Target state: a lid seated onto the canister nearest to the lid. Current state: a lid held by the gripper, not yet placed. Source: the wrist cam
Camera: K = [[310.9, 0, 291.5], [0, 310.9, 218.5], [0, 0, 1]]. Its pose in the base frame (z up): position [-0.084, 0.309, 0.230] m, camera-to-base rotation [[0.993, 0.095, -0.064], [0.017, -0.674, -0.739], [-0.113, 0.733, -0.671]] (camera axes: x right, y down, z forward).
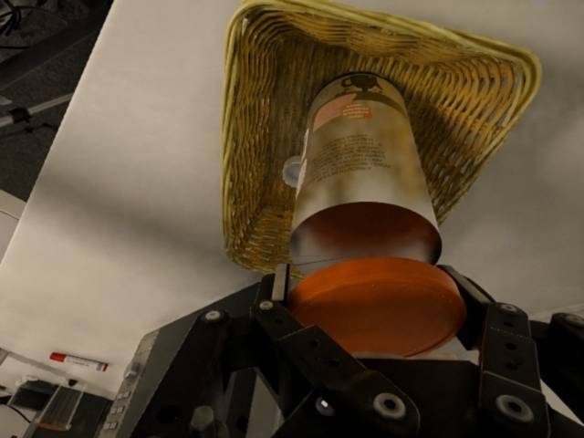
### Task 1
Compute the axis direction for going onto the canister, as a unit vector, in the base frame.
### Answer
[0.00, 0.00, -1.00]

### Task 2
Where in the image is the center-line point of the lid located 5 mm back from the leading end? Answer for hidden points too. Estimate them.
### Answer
(370, 320)

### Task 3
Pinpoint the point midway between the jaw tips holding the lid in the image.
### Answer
(357, 274)

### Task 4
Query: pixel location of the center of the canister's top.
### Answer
(361, 254)

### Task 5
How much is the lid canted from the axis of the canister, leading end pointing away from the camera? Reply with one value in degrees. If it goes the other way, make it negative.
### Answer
3

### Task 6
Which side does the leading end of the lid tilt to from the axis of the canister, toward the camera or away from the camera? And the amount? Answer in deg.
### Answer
Away, 3°

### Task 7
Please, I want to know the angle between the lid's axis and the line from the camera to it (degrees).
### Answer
61°

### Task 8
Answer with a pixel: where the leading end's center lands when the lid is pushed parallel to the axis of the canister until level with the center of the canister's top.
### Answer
(365, 263)

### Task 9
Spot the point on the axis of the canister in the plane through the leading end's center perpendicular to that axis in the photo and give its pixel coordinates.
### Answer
(364, 302)

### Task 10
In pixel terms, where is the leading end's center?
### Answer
(368, 310)

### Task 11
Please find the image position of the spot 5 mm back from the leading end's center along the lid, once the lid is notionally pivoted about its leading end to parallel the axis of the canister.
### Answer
(368, 321)

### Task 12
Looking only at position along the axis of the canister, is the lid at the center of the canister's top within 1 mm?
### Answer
No

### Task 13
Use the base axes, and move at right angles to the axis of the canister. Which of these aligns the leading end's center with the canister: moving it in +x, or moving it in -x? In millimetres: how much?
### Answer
-x, 3.1 mm

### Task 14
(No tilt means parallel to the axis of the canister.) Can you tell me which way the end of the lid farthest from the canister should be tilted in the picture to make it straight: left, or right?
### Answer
Left

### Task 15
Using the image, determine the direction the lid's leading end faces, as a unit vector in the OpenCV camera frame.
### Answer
[0.00, -0.69, 0.72]

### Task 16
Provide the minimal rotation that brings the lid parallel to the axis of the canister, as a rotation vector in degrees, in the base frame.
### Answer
[4, -6, 0]

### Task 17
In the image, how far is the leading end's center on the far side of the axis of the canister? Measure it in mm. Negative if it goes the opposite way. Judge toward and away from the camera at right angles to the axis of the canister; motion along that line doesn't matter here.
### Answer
7.3

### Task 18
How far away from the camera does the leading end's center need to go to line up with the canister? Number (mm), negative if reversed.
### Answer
-7.3

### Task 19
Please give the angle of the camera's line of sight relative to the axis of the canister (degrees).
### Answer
54°

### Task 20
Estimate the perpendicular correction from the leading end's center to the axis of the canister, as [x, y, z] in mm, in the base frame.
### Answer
[-3.1, 6.8, 0.0]
